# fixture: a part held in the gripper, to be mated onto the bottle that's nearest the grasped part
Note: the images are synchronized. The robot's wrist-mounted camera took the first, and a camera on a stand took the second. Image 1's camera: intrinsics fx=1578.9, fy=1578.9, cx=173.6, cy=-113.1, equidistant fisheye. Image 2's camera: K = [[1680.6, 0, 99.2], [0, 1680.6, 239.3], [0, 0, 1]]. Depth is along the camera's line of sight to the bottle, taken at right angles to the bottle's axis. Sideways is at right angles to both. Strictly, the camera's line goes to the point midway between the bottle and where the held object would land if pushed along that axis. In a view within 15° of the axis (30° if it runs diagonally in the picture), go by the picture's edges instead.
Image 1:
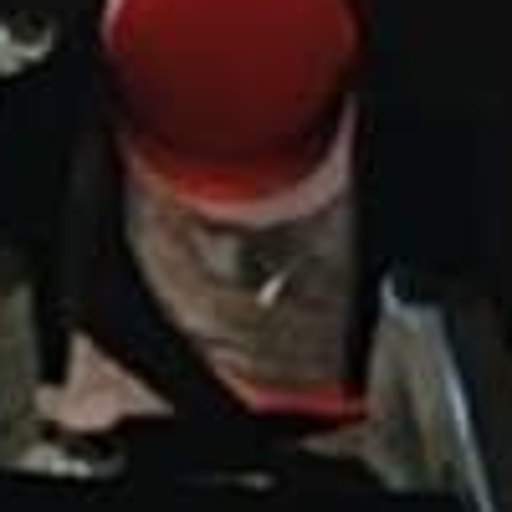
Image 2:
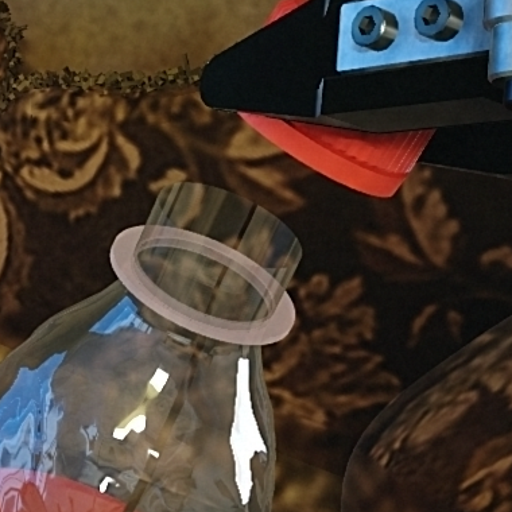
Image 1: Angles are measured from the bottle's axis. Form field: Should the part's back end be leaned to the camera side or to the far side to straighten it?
The back end should be leaned 5° to the far side.
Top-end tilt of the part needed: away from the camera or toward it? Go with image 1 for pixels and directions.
The top end needs tilting 5° away from the camera.
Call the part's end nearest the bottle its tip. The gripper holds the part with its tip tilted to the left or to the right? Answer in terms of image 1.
The tip is tilted to the left.
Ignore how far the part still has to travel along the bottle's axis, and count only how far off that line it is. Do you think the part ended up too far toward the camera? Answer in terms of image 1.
Yes
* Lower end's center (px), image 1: (226, 90)
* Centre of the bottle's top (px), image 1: (258, 114)
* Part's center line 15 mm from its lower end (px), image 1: (228, 48)
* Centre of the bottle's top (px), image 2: (205, 278)
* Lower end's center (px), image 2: (309, 140)
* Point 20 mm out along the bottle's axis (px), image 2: (252, 175)
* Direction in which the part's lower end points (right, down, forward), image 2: [-0.49, 0.81, 0.32]
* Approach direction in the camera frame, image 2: [-0.35, 0.83, 0.44]
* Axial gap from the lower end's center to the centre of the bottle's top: 31.0 mm
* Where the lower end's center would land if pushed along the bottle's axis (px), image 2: (232, 303)
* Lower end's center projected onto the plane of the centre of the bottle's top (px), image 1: (262, 161)
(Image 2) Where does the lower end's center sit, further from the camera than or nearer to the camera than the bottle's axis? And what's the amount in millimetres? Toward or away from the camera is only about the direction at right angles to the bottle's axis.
Nearer, 4.5 mm
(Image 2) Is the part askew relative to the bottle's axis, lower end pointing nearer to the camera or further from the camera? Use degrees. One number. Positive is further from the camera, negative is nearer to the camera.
-8
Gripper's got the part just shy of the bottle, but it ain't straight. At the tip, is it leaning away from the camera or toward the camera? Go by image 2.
Toward
